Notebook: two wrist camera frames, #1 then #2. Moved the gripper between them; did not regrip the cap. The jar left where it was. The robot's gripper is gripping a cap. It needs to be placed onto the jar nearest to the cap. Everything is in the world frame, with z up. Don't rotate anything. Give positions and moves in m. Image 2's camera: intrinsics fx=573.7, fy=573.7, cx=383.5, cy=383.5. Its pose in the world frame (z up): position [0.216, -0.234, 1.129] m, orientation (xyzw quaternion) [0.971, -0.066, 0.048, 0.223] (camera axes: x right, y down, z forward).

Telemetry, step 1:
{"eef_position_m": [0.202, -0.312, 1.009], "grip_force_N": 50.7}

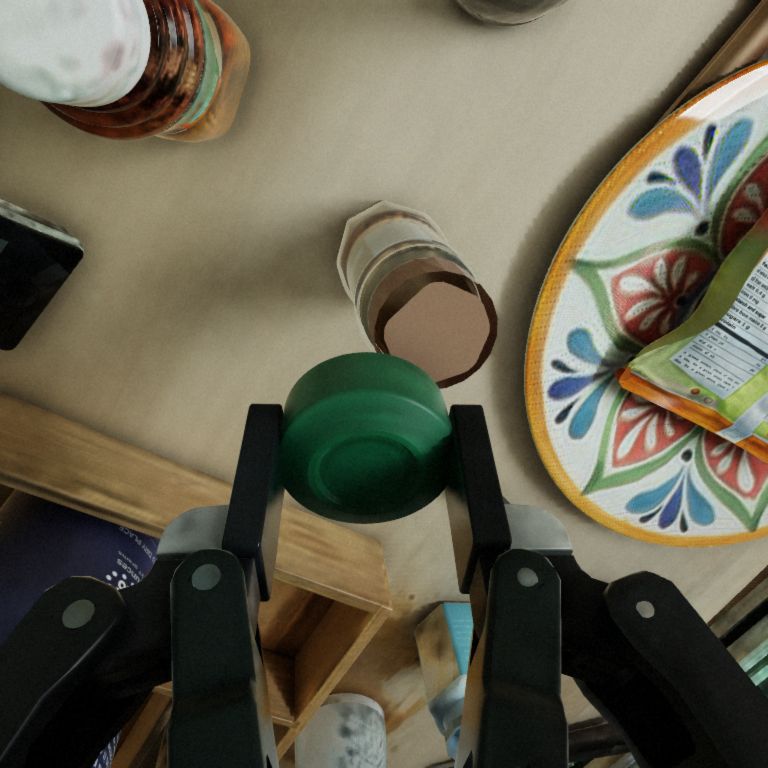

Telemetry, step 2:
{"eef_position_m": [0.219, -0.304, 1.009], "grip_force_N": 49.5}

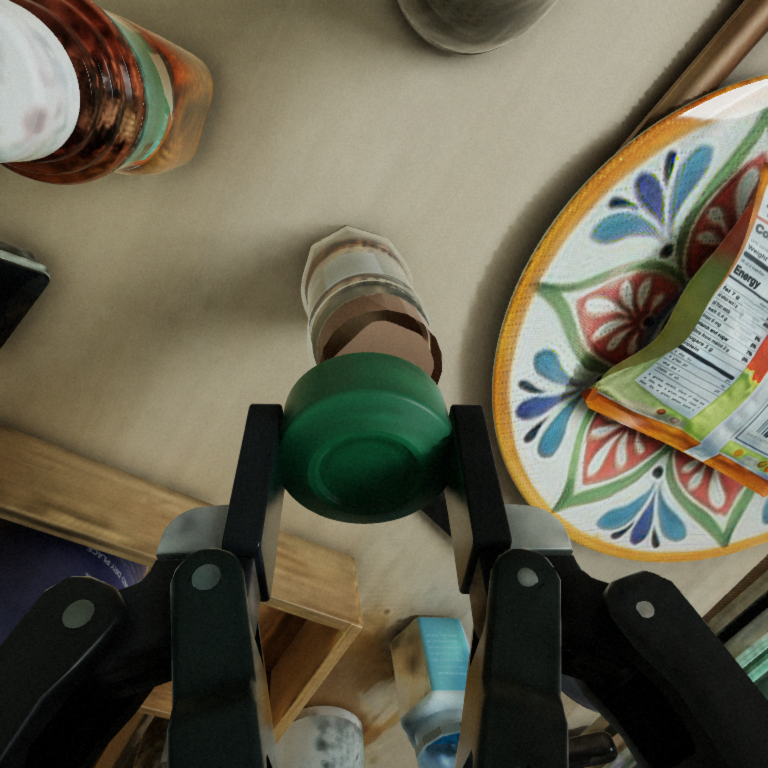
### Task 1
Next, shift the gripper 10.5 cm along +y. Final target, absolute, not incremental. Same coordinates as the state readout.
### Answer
[0.219, -0.199, 1.009]

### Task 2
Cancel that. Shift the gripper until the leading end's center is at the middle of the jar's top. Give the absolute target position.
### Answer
[0.226, -0.303, 0.986]
